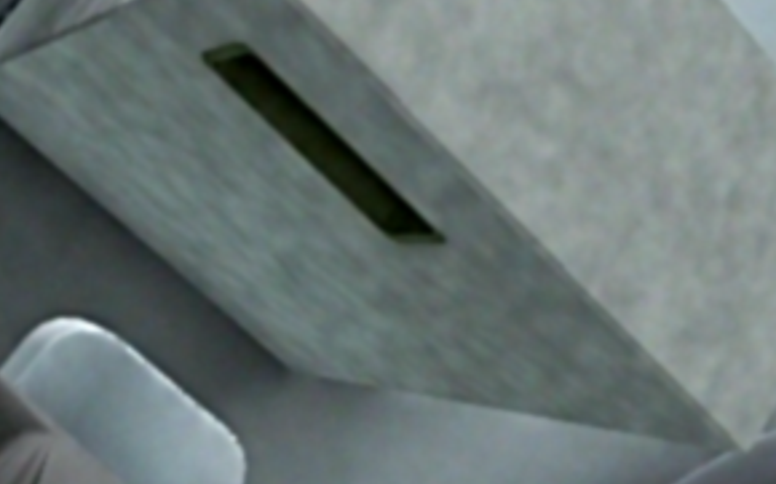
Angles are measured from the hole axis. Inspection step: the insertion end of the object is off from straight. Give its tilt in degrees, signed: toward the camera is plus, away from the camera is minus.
4°
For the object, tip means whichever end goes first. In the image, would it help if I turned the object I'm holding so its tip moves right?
No
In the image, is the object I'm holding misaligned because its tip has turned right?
Yes
